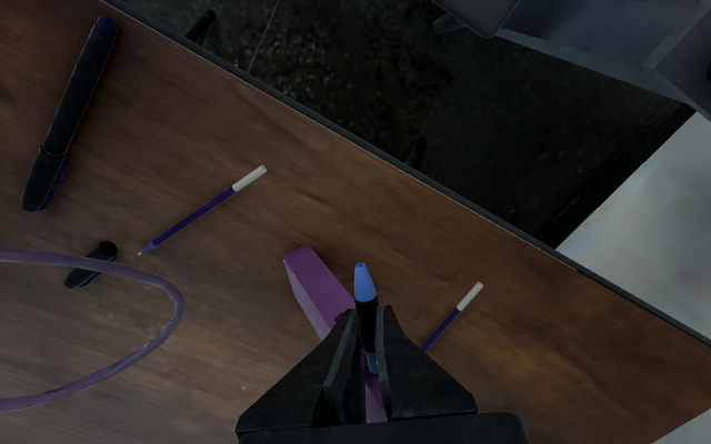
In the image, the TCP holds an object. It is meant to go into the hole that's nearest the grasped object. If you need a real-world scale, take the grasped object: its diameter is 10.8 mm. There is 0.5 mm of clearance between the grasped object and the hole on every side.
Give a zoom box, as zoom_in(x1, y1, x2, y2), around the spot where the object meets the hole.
zoom_in(270, 260, 410, 400)
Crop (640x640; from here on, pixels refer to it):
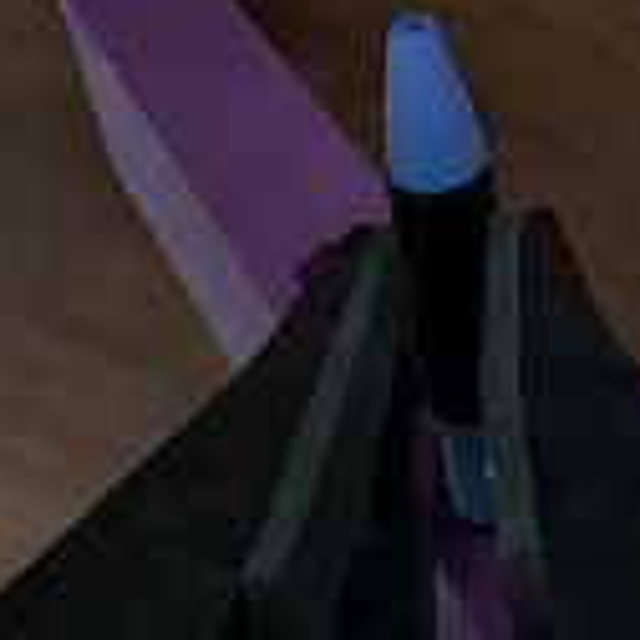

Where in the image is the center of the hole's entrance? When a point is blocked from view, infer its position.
(502, 490)

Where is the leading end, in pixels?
(497, 496)

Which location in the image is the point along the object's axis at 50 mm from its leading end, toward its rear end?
(419, 63)

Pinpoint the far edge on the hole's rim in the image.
(492, 447)

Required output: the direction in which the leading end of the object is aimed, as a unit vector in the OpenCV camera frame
[0.16, 0.93, 0.34]

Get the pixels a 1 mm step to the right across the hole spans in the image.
9.6

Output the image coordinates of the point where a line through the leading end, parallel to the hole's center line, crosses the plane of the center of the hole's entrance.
(500, 511)

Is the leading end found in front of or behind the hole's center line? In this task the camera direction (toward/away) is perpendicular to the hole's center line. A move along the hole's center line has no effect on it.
in front

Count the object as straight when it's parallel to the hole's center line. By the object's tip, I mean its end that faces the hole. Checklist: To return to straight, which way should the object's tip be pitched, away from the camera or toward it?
The tip should be pitched 9° away from the camera.

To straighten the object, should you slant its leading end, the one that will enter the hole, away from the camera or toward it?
away
